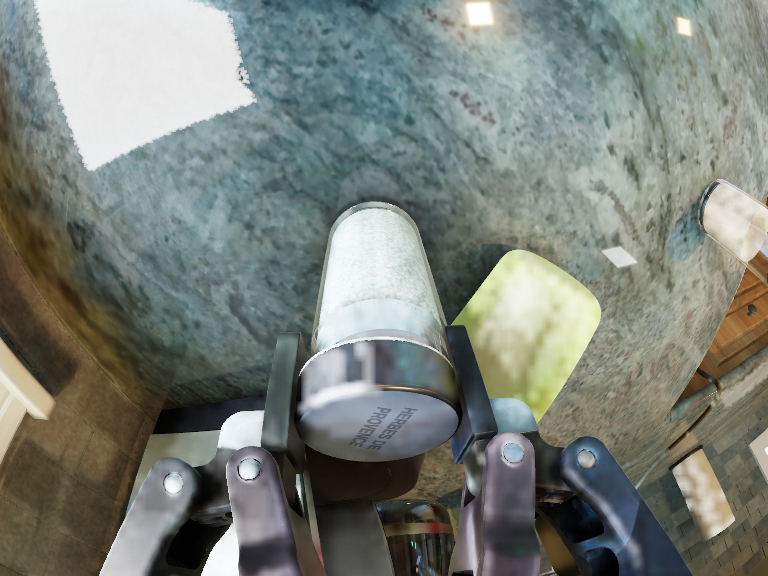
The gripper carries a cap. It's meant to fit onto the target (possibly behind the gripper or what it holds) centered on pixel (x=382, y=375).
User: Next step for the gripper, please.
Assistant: Swing the cap's rear end 3° to the near side, pivoting on its leading end. Shift the cap 2.0 mm right. Then slide it straight on.
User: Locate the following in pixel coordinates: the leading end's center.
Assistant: (376, 388)
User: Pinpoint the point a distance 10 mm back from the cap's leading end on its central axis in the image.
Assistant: (378, 418)
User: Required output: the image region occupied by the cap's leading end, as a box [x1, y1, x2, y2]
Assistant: [298, 335, 454, 423]
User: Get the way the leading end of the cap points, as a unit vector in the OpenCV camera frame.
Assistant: [-0.05, -0.63, 0.77]
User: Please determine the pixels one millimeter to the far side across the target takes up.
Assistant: 2.1
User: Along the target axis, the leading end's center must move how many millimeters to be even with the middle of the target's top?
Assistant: 4.3 mm
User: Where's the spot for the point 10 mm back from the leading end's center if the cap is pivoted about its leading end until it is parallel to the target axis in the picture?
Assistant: (378, 417)
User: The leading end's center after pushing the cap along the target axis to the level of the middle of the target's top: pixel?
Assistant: (375, 376)
